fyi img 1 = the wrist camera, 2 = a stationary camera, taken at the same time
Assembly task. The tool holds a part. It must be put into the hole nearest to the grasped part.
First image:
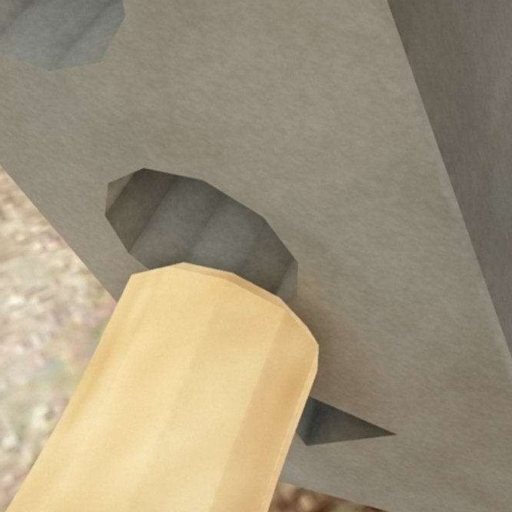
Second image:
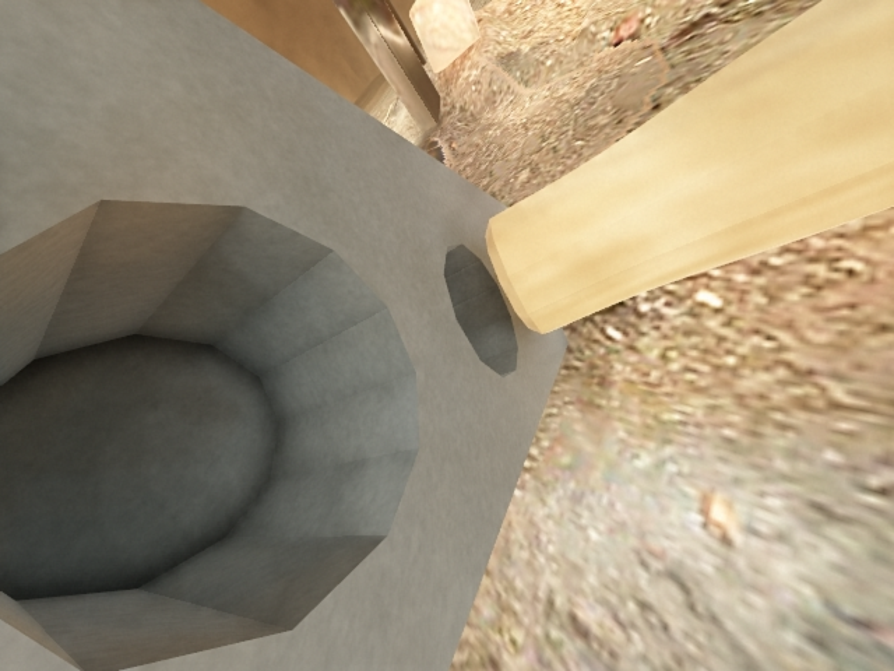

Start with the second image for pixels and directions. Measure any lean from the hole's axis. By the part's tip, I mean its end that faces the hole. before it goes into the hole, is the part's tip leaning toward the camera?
yes

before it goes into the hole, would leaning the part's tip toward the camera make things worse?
yes

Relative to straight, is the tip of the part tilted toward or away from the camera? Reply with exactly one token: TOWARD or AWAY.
TOWARD

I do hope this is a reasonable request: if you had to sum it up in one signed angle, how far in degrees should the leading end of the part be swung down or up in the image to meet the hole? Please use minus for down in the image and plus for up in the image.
+2°

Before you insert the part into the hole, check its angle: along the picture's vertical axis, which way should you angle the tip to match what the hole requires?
Up

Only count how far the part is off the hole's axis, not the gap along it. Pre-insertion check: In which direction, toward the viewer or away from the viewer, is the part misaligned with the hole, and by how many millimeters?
Away from the viewer, 9 mm

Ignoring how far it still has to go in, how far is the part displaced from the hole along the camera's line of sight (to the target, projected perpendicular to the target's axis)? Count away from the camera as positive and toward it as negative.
+9 mm

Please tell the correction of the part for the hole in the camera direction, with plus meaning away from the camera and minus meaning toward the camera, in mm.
-9 mm

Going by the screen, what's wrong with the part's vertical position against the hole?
It's high
